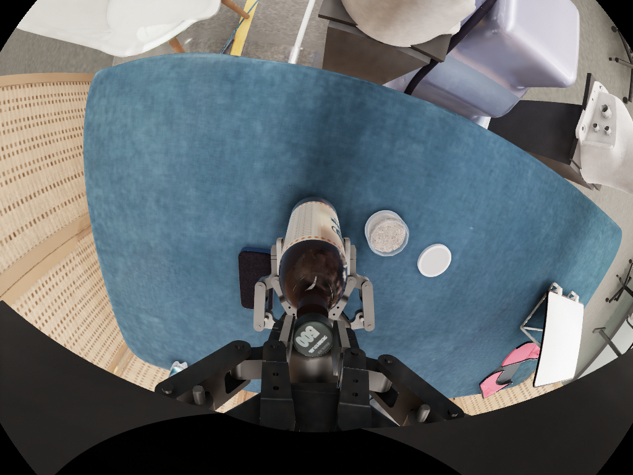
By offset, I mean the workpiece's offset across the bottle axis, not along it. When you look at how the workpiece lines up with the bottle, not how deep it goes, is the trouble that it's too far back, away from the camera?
Yes
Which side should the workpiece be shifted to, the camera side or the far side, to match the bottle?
The camera side, 4.5 mm.
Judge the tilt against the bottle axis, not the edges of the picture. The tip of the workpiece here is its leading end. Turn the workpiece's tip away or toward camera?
toward
